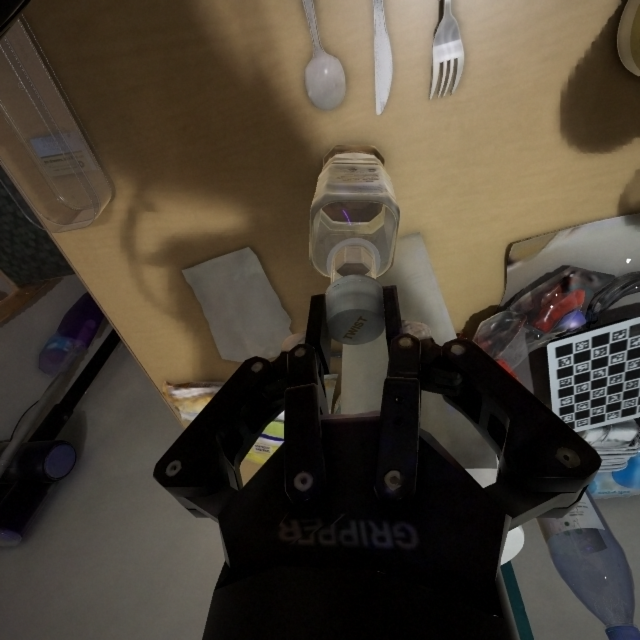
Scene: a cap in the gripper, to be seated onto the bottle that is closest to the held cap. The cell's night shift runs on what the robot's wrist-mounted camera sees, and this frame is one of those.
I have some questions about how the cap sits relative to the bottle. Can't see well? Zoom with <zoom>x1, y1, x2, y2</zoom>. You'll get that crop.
<zoom>310, 240, 440, 370</zoom>
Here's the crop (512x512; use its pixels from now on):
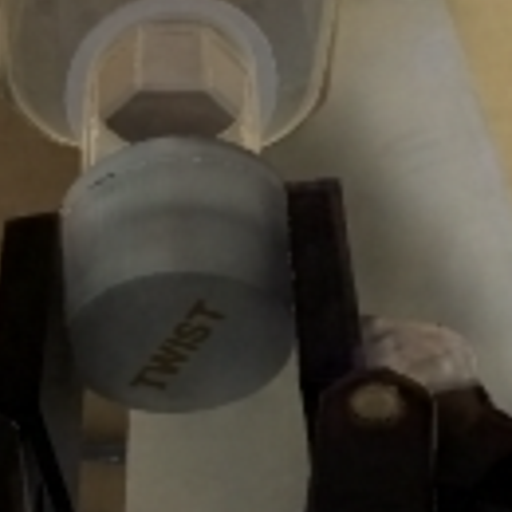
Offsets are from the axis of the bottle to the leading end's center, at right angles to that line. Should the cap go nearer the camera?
Yes
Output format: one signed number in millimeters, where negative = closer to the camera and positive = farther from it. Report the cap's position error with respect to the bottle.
2.4
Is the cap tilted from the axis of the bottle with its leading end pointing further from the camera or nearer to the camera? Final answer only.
nearer
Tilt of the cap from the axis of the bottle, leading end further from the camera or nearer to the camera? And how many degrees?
nearer, 14°
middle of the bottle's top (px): (170, 162)
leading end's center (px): (174, 221)
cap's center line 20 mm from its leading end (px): (179, 337)
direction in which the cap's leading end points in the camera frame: [0.03, -0.77, 0.64]
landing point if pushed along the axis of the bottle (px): (174, 177)
